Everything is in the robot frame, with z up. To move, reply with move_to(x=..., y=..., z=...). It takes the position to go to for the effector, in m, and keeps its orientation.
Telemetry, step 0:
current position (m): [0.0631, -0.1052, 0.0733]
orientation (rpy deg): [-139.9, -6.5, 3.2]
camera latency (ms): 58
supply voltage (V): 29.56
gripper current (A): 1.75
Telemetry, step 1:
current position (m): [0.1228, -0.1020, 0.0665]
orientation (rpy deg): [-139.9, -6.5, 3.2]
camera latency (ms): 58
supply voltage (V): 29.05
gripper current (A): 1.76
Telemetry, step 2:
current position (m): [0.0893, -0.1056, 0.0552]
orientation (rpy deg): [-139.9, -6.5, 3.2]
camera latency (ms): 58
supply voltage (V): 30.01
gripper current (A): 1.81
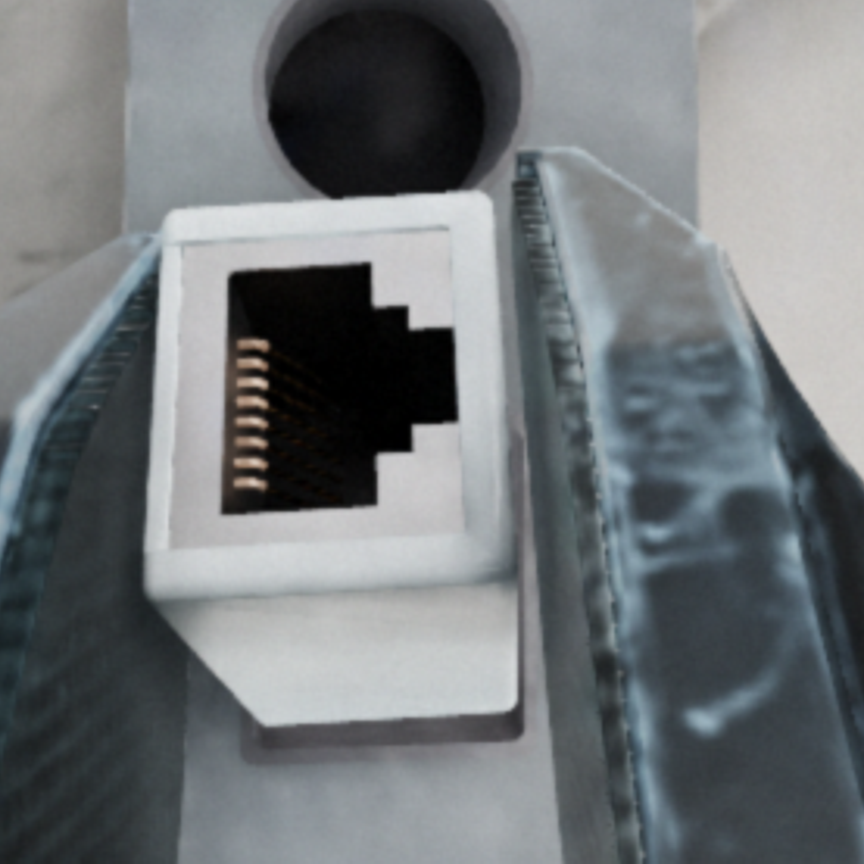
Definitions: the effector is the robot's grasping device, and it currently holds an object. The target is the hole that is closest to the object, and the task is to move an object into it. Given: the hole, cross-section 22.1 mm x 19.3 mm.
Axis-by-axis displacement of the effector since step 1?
[-0.0335, -0.0036, -0.0113]
